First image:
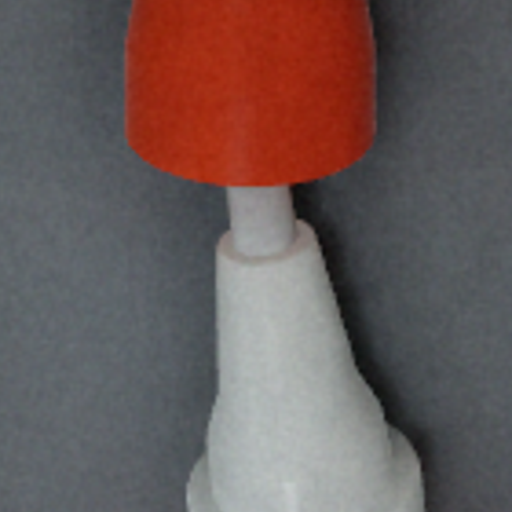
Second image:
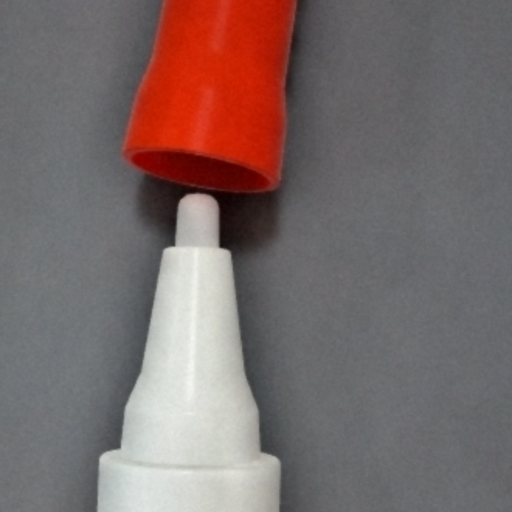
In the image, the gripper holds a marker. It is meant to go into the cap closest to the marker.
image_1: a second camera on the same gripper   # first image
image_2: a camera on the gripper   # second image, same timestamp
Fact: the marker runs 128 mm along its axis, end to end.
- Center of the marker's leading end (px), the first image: x=254, y=165
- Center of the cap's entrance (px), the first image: x=250, y=129
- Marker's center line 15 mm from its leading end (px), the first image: x=286, y=373
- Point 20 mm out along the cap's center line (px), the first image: x=250, y=407
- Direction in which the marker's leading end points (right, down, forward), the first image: [-0.12, -0.83, -0.55]
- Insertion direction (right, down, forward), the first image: [0.02, -0.83, -0.56]
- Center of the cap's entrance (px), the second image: x=200, y=171
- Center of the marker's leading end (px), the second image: x=198, y=195
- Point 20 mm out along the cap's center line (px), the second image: x=161, y=389
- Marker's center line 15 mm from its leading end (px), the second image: x=193, y=361
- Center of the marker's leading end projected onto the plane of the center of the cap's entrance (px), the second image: x=203, y=171
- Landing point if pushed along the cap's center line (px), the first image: x=254, y=131

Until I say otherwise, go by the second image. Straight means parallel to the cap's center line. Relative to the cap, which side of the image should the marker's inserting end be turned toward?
Right

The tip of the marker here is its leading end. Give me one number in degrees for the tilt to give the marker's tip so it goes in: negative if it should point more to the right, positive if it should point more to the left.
-8.2°

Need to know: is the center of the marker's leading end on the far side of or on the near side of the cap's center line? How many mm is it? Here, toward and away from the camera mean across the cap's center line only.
0 mm

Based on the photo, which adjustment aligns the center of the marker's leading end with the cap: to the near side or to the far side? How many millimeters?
0 mm

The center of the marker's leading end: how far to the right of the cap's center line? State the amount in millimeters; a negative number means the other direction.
0

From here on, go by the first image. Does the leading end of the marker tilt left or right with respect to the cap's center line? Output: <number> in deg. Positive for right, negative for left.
-8.2

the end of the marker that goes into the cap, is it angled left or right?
left
